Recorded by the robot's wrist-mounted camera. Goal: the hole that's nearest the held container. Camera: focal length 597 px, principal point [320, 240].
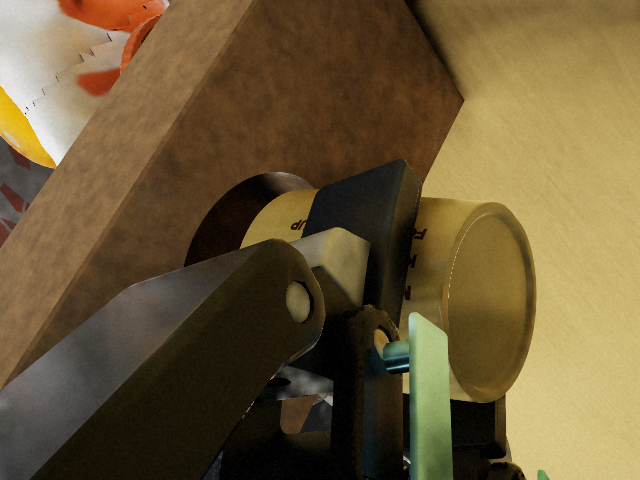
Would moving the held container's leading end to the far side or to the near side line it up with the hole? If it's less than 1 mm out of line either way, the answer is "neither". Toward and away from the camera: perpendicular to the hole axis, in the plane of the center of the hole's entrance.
near side
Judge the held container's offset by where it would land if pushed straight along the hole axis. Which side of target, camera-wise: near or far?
Far.
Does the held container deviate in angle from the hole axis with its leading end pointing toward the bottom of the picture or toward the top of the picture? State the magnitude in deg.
down, 10°
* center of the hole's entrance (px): [269, 277]
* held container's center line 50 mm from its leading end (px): [487, 294]
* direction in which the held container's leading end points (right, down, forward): [-0.71, 0.01, 0.70]
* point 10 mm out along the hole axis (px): [296, 286]
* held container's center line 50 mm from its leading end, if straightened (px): [482, 338]
